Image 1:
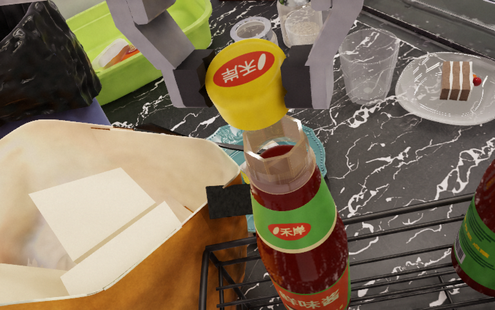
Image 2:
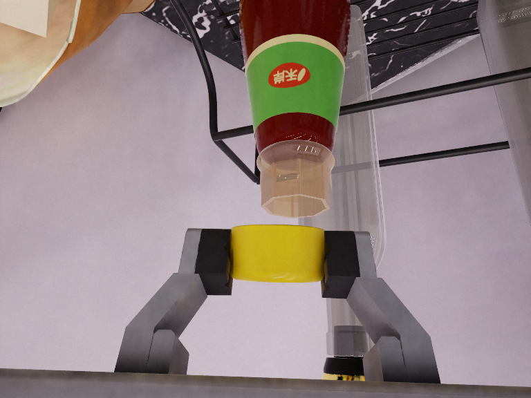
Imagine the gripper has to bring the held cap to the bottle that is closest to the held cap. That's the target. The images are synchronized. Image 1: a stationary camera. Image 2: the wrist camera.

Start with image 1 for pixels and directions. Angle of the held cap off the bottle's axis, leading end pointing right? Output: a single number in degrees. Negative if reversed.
+5.3
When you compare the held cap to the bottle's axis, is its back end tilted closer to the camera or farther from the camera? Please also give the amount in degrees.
10.7° closer
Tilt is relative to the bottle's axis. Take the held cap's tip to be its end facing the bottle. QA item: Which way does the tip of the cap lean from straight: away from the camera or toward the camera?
The tip leans 10.7° away from the camera.
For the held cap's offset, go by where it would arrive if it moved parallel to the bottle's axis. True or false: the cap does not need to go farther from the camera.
True
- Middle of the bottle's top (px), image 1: [272, 135]
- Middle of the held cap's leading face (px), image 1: [256, 96]
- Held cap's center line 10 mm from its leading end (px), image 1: [249, 80]
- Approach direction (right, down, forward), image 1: [0.23, 0.61, 0.76]
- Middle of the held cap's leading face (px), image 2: [277, 229]
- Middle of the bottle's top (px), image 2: [295, 207]
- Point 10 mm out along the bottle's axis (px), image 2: [295, 233]
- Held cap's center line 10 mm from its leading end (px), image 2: [277, 259]
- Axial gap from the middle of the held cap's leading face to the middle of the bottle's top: 11.7 mm
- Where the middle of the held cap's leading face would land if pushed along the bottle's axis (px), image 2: [278, 196]
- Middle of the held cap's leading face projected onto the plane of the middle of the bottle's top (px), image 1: [262, 117]
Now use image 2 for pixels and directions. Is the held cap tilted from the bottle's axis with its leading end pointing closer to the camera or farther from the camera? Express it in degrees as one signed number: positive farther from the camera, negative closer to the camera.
-11.9
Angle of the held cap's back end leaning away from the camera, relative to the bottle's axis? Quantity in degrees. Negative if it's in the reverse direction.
+11.9
